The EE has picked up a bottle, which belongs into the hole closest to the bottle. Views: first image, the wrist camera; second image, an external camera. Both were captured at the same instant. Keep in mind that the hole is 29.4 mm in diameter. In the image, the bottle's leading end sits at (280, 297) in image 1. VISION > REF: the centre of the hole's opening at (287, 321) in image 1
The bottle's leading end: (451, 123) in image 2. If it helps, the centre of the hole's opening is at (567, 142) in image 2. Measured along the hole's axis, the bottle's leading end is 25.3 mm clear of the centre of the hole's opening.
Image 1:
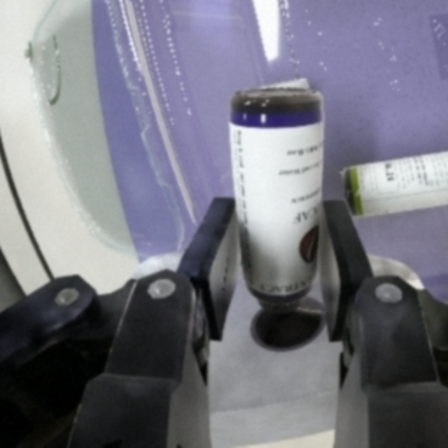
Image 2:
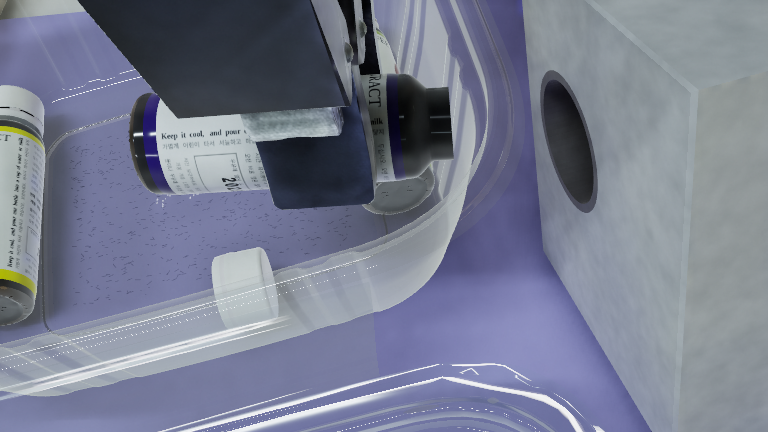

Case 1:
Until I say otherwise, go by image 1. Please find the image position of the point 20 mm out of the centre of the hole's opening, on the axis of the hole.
(275, 288)
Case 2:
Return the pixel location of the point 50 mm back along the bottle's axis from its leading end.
(276, 163)
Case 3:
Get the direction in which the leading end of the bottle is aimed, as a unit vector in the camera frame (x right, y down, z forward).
[0.02, 0.92, 0.39]
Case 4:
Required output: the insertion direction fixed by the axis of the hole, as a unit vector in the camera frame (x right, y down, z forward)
[0.26, 0.91, 0.32]
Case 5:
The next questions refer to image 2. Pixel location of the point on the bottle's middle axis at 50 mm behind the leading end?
(230, 139)
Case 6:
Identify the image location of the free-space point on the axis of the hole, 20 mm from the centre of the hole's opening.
(483, 165)
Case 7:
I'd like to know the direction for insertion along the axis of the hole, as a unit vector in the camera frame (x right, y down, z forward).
[0.96, -0.27, 0.05]
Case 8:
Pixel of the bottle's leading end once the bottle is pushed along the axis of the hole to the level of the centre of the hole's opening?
(561, 93)
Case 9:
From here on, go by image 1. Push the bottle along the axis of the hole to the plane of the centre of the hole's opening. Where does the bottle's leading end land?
(296, 339)
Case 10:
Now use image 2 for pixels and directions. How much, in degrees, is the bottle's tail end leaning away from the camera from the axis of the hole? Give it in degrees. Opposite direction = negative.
8
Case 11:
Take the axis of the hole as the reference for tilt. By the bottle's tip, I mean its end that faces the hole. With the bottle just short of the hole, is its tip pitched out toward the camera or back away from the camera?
Out toward the camera
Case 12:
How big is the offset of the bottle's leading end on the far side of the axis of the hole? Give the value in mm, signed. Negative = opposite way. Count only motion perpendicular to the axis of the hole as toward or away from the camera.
-5
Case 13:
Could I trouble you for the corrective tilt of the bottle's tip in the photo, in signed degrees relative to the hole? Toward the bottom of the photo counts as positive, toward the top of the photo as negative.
-12°
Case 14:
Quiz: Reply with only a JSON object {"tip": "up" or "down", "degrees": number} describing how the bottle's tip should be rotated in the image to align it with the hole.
{"tip": "up", "degrees": 12}
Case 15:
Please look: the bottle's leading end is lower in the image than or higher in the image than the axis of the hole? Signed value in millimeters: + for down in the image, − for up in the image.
-11
